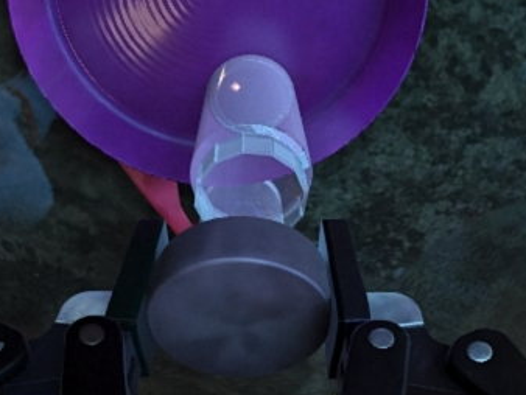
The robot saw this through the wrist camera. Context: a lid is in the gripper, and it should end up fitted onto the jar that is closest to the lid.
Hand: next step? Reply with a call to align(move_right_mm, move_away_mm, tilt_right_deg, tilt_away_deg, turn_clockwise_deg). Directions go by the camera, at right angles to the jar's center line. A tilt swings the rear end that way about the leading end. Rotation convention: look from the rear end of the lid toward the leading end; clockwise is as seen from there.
align(2.3, 2.6, 1, -1, 0)
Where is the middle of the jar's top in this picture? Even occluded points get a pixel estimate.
[251, 199]
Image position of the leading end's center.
[241, 282]
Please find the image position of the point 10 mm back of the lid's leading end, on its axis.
[239, 311]
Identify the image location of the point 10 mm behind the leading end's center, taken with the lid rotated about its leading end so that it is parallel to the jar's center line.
[239, 310]
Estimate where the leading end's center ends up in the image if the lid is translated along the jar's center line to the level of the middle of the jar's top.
[243, 192]
